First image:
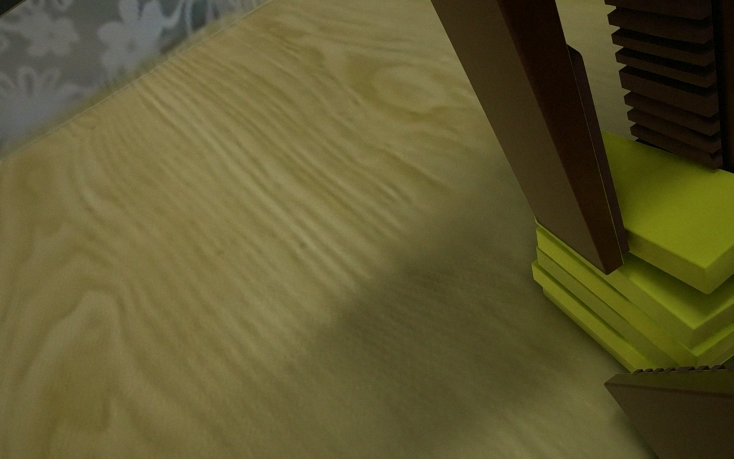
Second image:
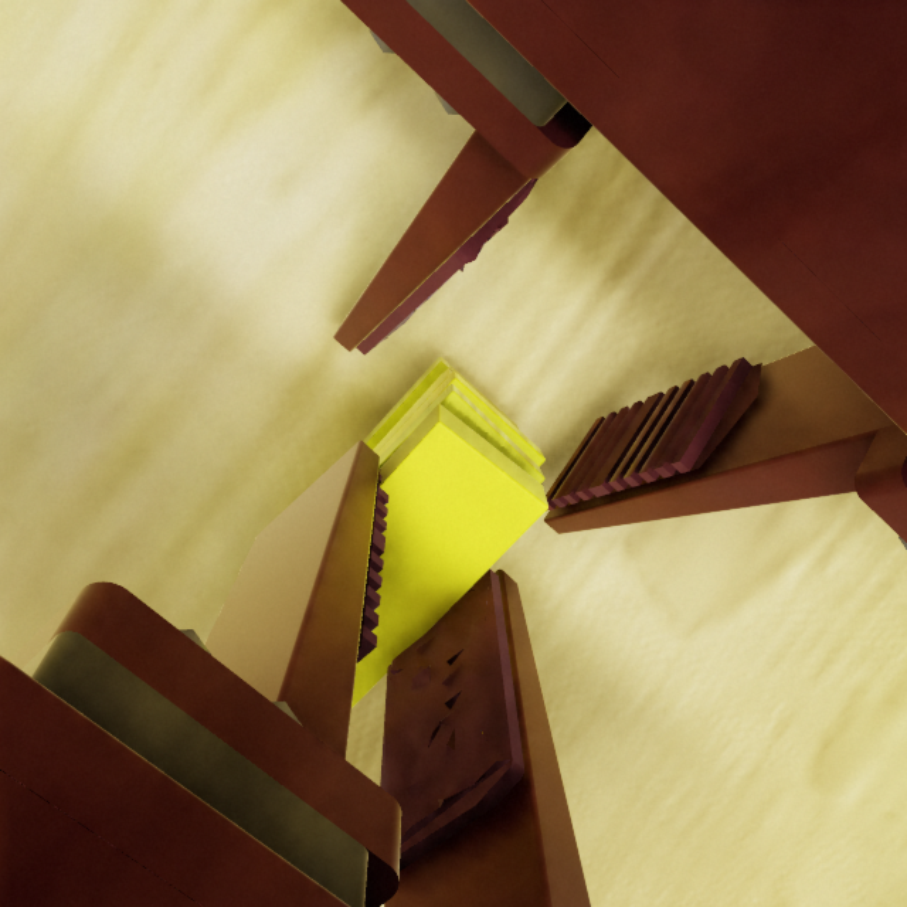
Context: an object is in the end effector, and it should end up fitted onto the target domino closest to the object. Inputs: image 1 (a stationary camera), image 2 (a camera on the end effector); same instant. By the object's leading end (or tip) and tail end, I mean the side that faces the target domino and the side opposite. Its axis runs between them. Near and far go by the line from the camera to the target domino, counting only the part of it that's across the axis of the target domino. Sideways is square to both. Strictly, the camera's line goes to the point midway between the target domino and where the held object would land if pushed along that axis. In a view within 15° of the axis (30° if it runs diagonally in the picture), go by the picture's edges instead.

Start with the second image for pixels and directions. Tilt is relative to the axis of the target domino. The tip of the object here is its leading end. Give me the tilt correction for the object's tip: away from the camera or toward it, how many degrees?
Away from the camera, 10°
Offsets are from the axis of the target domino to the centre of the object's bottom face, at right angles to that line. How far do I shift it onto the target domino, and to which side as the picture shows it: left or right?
1 mm to the right
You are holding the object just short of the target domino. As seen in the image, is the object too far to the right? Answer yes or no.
No
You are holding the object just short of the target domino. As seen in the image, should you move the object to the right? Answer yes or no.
Yes
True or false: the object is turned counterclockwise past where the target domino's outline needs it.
True
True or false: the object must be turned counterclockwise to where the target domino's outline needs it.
False
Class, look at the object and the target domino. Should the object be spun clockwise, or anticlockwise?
clockwise
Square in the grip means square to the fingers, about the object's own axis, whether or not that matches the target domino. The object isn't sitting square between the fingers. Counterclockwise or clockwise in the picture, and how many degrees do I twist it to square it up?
Clockwise, 6°
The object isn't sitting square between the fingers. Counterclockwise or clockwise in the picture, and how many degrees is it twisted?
Counterclockwise, 6°
